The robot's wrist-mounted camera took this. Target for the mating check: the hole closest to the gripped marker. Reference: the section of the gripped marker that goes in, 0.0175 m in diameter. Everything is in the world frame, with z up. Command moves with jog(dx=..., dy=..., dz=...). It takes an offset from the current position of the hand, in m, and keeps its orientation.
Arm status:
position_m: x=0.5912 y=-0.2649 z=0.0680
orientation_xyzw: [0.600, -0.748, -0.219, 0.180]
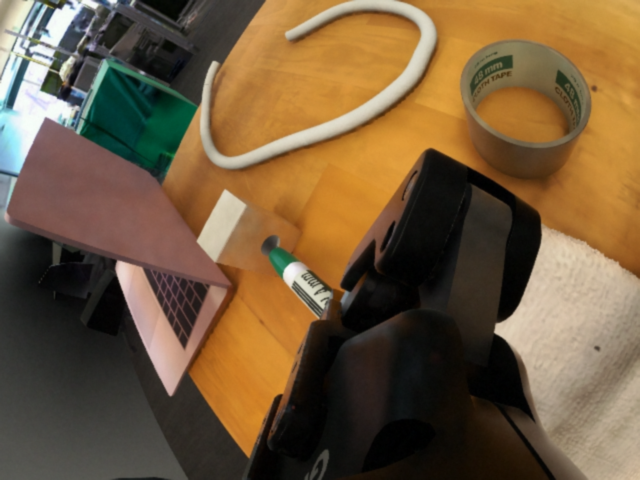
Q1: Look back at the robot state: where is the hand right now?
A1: x=0.5912 y=-0.2649 z=0.0680
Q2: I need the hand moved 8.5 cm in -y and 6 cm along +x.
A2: jog(dx=0.0600, dy=-0.0850, dz=0.0000)
